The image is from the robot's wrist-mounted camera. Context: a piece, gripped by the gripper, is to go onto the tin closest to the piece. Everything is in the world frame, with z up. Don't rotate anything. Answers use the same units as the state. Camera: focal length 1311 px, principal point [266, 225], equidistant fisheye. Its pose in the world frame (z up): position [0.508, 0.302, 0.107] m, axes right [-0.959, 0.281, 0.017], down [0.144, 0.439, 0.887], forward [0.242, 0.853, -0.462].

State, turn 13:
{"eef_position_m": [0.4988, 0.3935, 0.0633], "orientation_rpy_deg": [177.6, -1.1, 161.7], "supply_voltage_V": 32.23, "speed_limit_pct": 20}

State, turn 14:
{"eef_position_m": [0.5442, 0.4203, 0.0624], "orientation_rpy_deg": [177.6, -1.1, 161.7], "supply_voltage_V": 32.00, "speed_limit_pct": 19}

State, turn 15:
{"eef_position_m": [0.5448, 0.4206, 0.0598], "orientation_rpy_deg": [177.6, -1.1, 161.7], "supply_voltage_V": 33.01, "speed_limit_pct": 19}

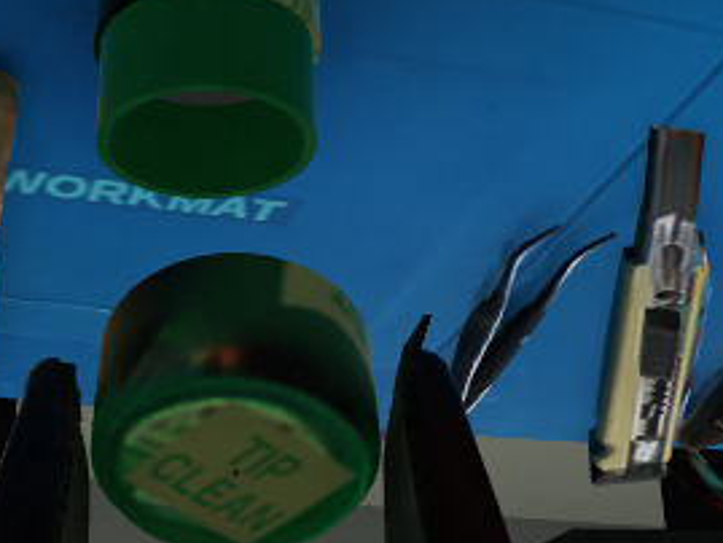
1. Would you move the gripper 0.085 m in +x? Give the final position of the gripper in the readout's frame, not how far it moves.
[0.6298, 0.4206, 0.0598]
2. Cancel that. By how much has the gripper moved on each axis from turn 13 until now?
[0.0460, 0.0271, -0.0035]
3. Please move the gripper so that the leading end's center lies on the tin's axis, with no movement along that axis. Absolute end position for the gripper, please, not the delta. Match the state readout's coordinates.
[0.5475, 0.4181, 0.0598]
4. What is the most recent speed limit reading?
19%
